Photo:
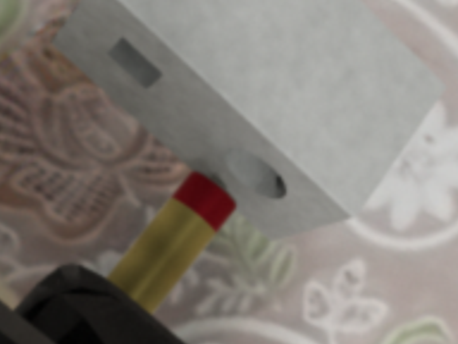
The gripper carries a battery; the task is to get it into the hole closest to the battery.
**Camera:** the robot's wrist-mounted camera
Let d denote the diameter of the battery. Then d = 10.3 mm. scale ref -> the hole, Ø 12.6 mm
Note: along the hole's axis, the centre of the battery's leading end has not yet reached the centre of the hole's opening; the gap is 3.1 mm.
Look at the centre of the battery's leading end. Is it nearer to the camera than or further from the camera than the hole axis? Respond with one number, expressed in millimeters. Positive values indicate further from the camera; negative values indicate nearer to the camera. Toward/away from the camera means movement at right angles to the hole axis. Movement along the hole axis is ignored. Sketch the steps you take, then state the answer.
Leading end at (219, 181), hole at (254, 173)
Gap along the axis ≈ 3.1 mm
Pushed straight in, it lands at (229, 168)
Its miss has a component of 11.2 px further from the camera
Scale that way ≈ 2.4 px/mm
Offset = 11.2 / 2.4 = 4.7 mm
=> 4.7
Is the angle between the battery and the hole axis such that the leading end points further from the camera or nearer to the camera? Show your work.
If it were straight, the battery would be seen about 67° from end-on
It's seen about 78° from end-on
Its tail end leans 78 - 67 = 11° further from the camera, so its leading end points nearer to the camera
=> Nearer
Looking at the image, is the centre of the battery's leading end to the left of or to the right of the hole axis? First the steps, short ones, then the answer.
Leading end at (219, 181), hole at (254, 173)
Gap along the axis ≈ 3.1 mm
Pushed straight in, it lands at (229, 168)
Its miss has a component of 23.0 px to the left
Scale that way ≈ 5.76 px/mm
Offset = 23.0 / 5.76 = 4.0 mm
=> Left
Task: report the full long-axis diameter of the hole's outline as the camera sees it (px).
74
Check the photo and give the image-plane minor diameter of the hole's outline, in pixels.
31
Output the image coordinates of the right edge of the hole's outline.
(284, 196)
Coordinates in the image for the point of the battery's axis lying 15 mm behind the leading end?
(166, 248)
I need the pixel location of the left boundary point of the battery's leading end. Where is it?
(198, 164)
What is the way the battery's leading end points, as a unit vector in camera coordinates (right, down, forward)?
[0.62, -0.78, 0.11]
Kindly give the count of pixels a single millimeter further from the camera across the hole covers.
2.5
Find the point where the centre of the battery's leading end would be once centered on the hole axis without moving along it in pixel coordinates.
(244, 187)
